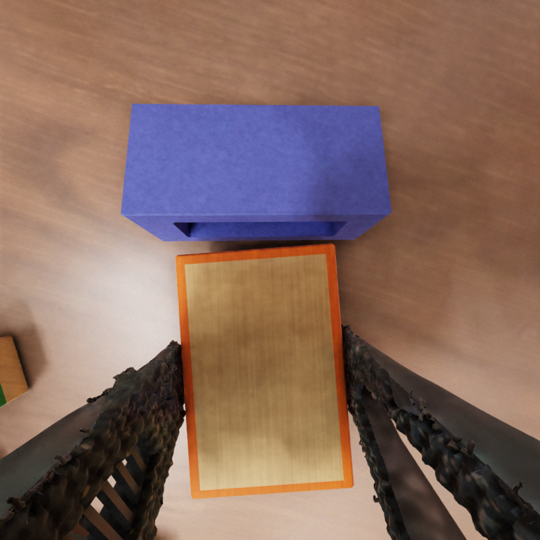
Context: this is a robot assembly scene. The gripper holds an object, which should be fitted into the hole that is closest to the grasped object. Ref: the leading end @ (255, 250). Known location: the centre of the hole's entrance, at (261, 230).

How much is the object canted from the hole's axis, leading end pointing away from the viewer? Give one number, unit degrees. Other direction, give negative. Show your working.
Leading end at (255, 250)
50 mm back along its center line: (264, 368)
If it were straight, that would be at (256, 375)
The difference has a component of 5.4 px away from the viewer
At about 0.74 px/mm, that's 5.4 / 0.74 = 7.3 mm
Its back end leans asin(7.3 / 50) = 8° that way, so its leading end points toward the viewer
=> -8
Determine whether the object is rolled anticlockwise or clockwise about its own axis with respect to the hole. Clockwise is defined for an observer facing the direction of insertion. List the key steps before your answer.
Across its leading end, its midline runs from (181, 256) to (329, 245)
Matched to the hole, that would run from (180, 256) to (329, 245)
So it's rolled about 2° anticlockwise
=> Anticlockwise
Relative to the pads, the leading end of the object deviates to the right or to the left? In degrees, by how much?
Left, 1°
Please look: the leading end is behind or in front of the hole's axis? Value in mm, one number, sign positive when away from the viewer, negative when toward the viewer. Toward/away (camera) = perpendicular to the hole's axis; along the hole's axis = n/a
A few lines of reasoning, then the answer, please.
Leading end at (255, 250), hole at (261, 230)
Gap along the axis ≈ 7.2 mm
Pushed straight in, it lands at (255, 234)
Its miss has a component of 4.7 px away from the viewer
Scale that way ≈ 0.8 px/mm
Offset = 4.7 / 0.8 = 5.9 mm
=> 5.9
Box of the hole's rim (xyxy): [171, 221, 348, 237]
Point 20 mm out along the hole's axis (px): (261, 278)
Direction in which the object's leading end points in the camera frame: [-0.07, -1.00, 0.01]
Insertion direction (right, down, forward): [-0.02, -0.99, 0.17]
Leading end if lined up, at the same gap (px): (261, 247)
